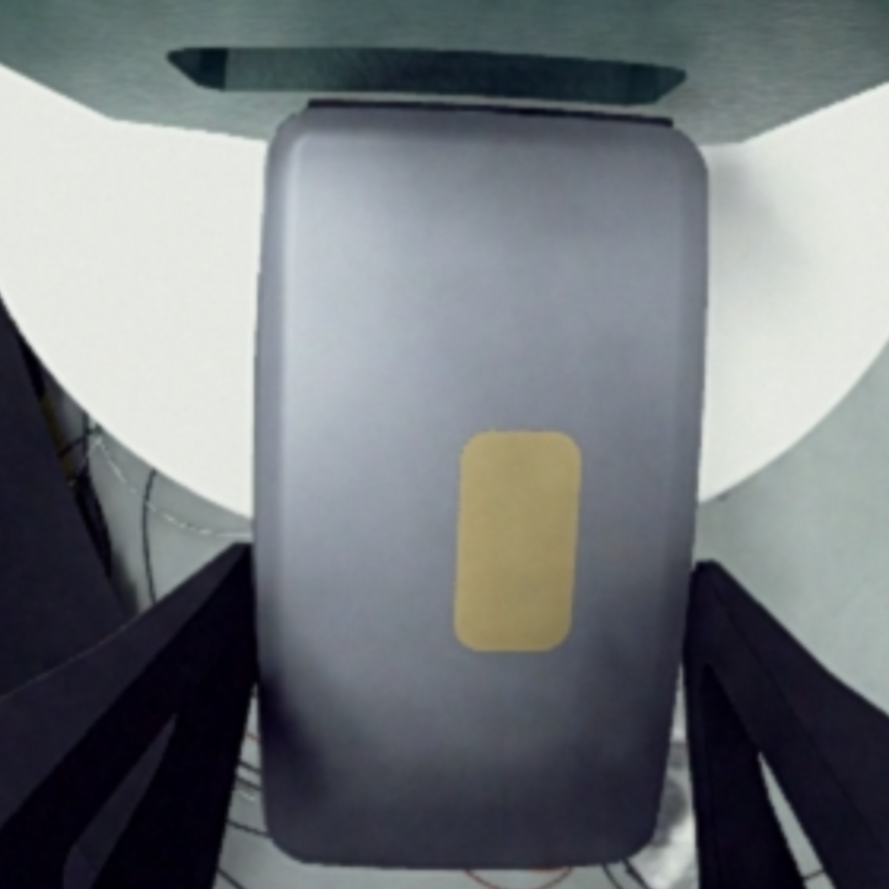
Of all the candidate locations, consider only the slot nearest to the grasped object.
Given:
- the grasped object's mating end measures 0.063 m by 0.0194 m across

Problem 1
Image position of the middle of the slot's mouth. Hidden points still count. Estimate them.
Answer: [426, 74]
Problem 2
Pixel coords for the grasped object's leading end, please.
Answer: [489, 116]
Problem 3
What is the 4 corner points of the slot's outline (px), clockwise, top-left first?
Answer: [153, 49], [699, 69], [647, 108], [204, 91]
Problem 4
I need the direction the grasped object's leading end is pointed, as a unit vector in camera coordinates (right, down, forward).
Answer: [0.04, -1.00, 0.01]
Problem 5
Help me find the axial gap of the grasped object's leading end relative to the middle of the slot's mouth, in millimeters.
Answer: 3.5
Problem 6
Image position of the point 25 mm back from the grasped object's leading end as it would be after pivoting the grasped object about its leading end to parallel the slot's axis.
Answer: [483, 286]
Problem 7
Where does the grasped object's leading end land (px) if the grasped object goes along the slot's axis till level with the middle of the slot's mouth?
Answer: [490, 93]
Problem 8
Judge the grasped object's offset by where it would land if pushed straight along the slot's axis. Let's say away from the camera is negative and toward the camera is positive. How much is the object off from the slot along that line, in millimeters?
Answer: -10.1 mm
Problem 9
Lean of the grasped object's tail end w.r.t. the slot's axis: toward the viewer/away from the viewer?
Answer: toward
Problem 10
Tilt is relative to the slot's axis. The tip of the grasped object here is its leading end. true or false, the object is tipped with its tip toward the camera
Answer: false
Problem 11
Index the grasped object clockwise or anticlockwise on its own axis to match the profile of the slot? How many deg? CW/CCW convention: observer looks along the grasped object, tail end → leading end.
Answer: 0 degrees
